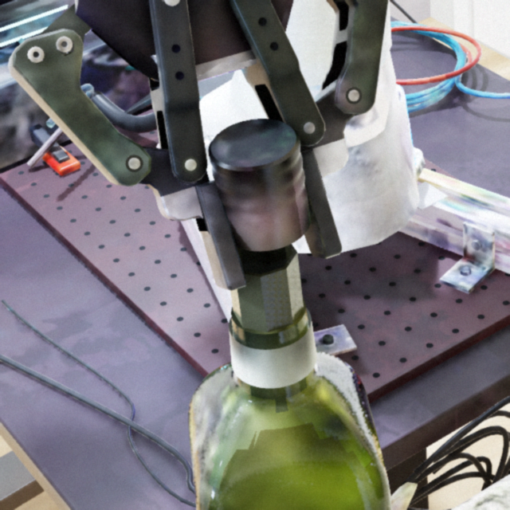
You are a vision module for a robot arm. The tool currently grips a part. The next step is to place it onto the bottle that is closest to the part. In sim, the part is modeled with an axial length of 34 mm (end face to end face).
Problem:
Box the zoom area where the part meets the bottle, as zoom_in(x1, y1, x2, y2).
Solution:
zoom_in(180, 70, 430, 320)
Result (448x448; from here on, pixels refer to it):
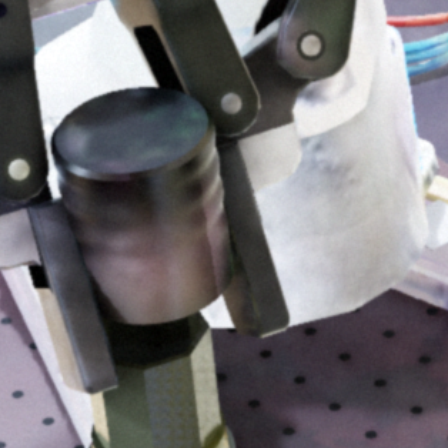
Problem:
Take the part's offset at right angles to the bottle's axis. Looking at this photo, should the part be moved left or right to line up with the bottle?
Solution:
It should be moved left.
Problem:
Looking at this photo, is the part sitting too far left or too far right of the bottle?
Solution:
It's sitting too far right.
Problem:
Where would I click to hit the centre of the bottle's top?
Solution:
(145, 330)
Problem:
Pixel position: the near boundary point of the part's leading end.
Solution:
(161, 323)
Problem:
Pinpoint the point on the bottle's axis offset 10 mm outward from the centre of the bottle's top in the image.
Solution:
(139, 289)
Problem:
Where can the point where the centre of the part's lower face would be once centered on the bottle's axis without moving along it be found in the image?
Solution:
(137, 273)
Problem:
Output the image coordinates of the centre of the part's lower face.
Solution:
(155, 275)
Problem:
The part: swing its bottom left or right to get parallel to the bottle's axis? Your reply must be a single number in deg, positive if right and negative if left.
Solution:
-2
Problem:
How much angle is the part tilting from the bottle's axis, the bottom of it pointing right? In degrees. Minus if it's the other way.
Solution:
2
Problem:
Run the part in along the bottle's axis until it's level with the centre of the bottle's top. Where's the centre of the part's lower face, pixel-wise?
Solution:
(162, 332)
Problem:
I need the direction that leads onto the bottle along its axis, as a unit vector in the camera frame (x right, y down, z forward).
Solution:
[0.11, 0.79, 0.60]
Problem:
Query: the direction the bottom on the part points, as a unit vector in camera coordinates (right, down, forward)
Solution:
[0.14, 0.78, 0.61]
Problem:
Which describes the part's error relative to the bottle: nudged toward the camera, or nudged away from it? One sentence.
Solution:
It's nudged toward the camera.
